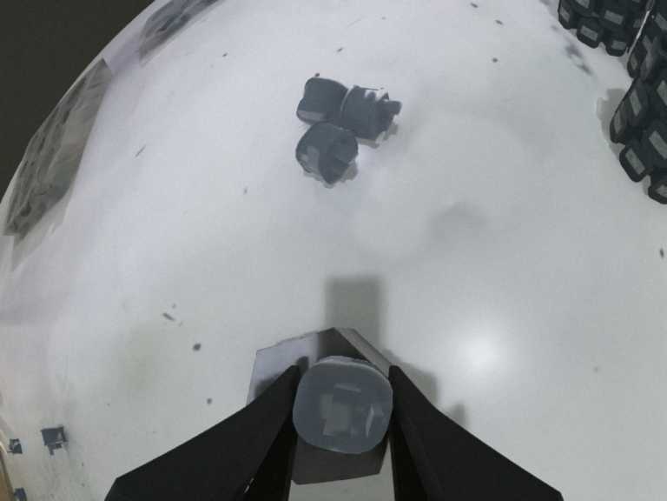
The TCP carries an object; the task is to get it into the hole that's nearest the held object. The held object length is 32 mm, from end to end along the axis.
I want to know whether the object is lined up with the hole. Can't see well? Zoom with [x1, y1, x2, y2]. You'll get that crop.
[260, 231, 530, 501]
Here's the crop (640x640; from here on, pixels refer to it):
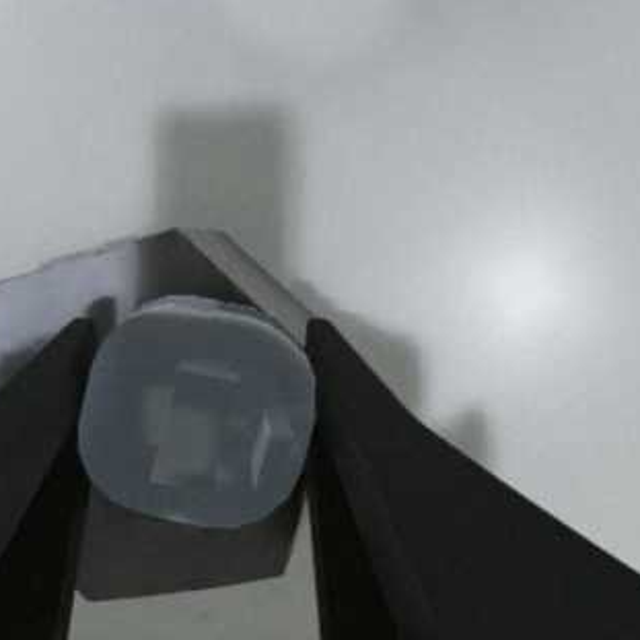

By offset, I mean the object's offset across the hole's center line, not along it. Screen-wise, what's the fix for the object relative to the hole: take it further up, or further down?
Take it further down on the screen.

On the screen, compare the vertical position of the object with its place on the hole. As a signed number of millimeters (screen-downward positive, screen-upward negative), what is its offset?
-10.3 mm

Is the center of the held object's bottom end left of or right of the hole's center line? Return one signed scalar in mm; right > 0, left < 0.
16.1

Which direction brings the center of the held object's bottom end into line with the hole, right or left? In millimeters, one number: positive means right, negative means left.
-16.1

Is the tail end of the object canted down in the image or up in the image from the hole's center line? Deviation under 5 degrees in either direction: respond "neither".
neither

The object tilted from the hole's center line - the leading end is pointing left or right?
Left

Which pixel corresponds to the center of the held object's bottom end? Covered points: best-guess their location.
(202, 392)

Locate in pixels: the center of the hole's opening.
(127, 432)

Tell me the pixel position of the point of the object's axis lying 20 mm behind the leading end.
(196, 423)

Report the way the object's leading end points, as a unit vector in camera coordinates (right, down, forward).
[0.07, 0.25, 0.96]

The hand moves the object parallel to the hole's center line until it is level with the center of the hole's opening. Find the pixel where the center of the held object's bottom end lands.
(215, 382)
